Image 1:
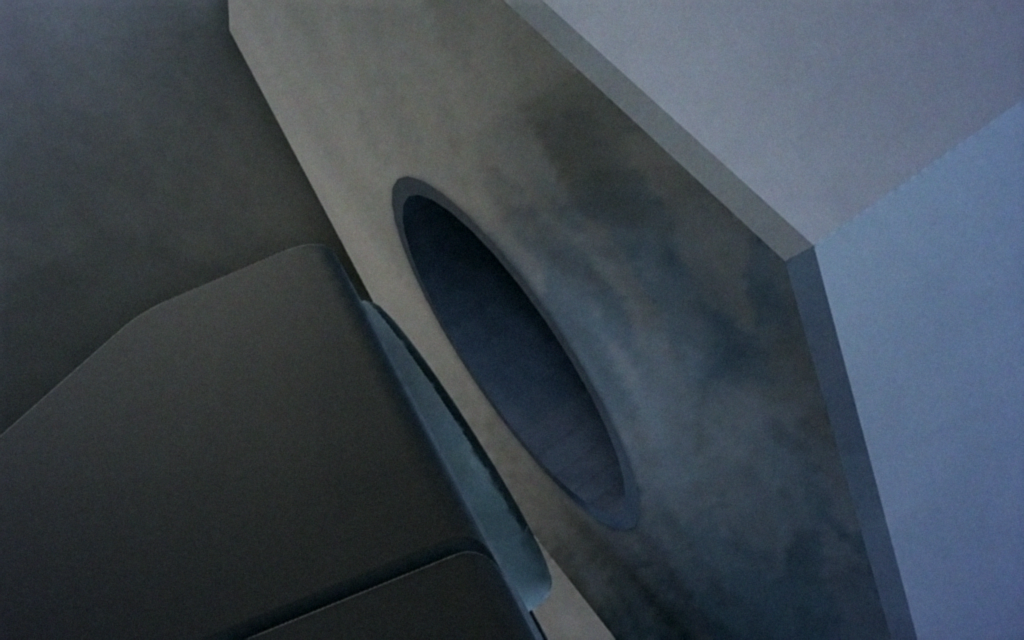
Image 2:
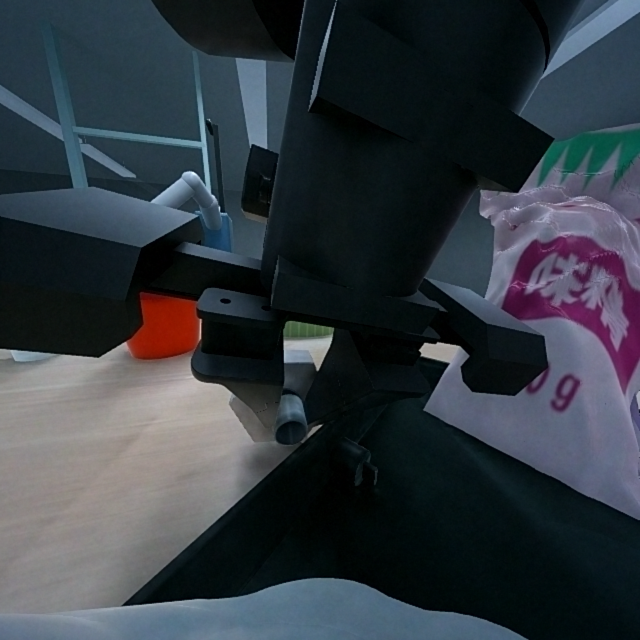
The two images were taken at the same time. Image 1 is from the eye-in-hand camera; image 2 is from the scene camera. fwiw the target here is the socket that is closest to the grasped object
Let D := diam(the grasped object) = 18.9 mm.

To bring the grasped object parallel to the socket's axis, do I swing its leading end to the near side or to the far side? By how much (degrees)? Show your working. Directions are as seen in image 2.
If it were straight, the grasped object would be seen about 36° from end-on
It's seen about 40° from end-on
Its back end leans 40 - 36 = 4° to the far side, so its leading end points to the near side
Answer: 4° to the far side
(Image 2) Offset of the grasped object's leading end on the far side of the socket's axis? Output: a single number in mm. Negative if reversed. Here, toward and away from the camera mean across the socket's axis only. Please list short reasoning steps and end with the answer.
Image 2: leading end at [287, 406], socket at [283, 403]
Image 1: leading end at [461, 441], socket at [507, 357]
Let g be the gap along the axis, d the offset away from image 2's camera, and s the offset to the right in image 2
s ≈ 2.3 mm
In image 2 it looks 1.9 mm out along the axis: 0.57 g + 0.82 d - 0.01 s = 1.9
In image 1 it looks 4.6 mm out along the axis: 0.97 g + 0.21 d + 0.09 s = 4.6
Solving: g = 4.7 mm, d = -0.9 mm
Answer: -0.9
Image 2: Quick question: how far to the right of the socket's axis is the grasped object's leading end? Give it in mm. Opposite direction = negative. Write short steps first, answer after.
Leading end at [287, 406], socket at [283, 403]
Gap along the axis ≈ 4.8 mm
Pushed straight in, it lands at [286, 401]
Its miss has a component of 3.5 px right
Scale that way ≈ 1.56 px/mm
Offset = 3.5 / 1.56 = 2.2 mm
Answer: 2.2
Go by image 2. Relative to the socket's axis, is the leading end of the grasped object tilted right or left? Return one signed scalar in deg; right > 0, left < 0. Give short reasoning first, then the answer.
Leading end at [287, 406]
20 mm back along its center line: [290, 431]
If it were straight, that would be at [290, 428]
The difference has a component of 0.3 px right
At about 1.87 px/mm, that's 0.3 / 1.87 = 0.2 mm
Its back end leans asin(0.2 / 20) = 1° that way, so its leading end points left
Answer: -1
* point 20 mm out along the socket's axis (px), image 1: [192, 568]
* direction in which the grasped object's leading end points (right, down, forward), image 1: [0.83, -0.52, 0.18]
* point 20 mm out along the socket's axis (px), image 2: [285, 425]
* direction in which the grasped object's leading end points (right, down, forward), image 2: [-0.22, -0.32, 0.92]
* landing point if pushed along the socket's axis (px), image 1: [532, 394]
